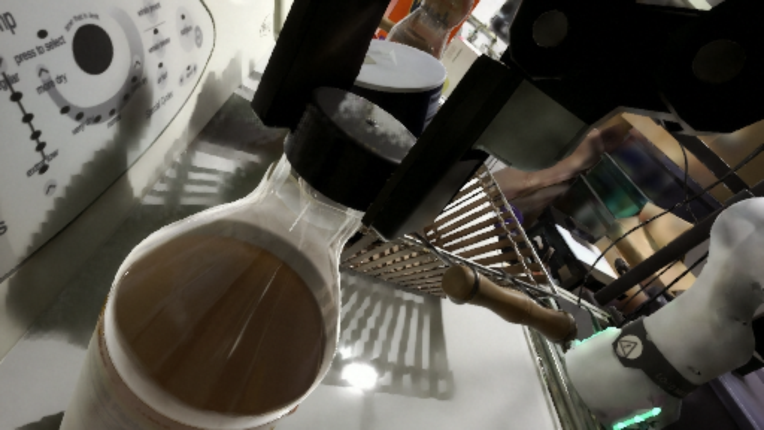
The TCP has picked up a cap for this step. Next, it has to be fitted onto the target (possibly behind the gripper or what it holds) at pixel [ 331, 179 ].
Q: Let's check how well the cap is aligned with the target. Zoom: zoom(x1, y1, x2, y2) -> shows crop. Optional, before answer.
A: zoom(220, 90, 410, 280)
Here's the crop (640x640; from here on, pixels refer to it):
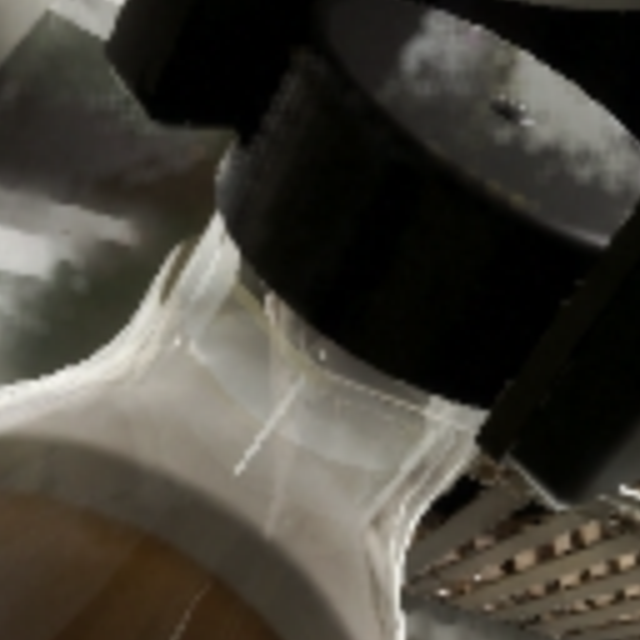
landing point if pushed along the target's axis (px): (396,301)
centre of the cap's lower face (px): (419,270)

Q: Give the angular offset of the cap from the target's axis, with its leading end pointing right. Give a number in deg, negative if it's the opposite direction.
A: +4

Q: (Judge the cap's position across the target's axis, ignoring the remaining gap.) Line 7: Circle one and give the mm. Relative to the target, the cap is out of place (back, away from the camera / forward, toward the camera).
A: Back, away from the camera, 1.7 mm
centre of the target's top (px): (375,301)
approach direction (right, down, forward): [-0.56, 0.65, 0.51]
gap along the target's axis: 3.2 mm

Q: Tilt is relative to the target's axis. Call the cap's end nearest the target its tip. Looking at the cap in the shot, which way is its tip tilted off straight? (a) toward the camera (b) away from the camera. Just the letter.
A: a

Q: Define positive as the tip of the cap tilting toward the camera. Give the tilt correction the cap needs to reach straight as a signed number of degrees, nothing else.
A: -2
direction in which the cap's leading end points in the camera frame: [-0.51, 0.71, 0.49]
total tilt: 5°
